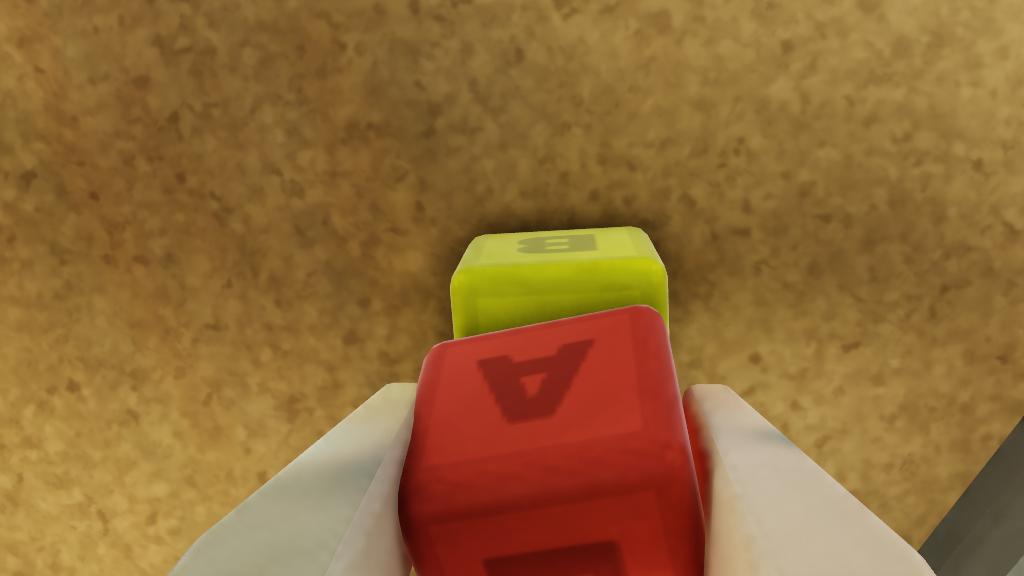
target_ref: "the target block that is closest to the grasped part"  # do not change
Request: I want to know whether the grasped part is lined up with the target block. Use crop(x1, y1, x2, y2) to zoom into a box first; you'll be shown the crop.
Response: crop(340, 120, 790, 570)
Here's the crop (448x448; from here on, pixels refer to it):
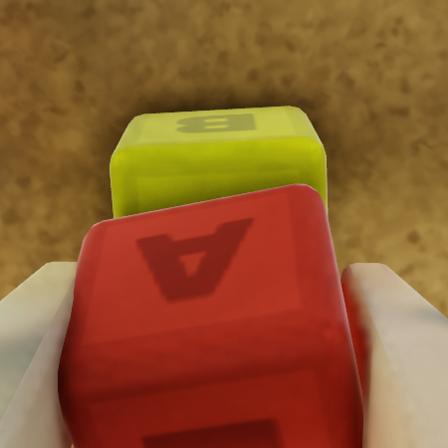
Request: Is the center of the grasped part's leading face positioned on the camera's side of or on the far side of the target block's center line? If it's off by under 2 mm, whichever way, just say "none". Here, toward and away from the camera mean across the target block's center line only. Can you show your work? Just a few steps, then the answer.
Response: Leading end at (223, 290), target block at (221, 251)
Gap along the axis ≈ 8.8 mm
Pushed straight on, it lands at (223, 270)
Its miss has a component of 19.2 px away from the camera
Scale that way ≈ 5.97 px/mm
Offset = 19.2 / 5.97 = 3.2 mm
Answer: Far side
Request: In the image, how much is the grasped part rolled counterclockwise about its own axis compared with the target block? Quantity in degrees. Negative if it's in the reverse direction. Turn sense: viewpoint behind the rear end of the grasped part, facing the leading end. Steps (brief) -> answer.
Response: Across its leading end, its midline runs from (117, 309) to (333, 271)
Matched to the target block, that would run from (114, 294) to (335, 287)
So it's rolled about 10° counterclockwise
Answer: +10
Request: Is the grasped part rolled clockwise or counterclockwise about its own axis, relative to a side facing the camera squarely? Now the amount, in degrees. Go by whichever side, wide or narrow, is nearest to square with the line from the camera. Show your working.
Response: Across its leading end, its midline runs from (117, 309) to (333, 271)
Square to the camera, that would run from (113, 289) to (334, 292)
So it's rolled about 13° counterclockwise
Answer: Counterclockwise, 13°
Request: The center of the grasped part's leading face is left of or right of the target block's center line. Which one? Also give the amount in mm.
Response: Right, 0.2 mm
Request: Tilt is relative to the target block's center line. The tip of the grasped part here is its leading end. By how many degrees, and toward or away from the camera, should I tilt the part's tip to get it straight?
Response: 14 degrees, away from the camera.
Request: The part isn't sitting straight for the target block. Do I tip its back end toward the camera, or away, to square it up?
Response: Toward
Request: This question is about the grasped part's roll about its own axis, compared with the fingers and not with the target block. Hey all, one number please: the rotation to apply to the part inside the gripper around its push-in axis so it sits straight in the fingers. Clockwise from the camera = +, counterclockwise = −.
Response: 13°
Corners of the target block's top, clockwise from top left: (112, 157), (321, 146), (326, 341), (128, 348)
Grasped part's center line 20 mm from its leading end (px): (223, 383)
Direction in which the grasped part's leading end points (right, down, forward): [0.06, -0.47, 0.88]
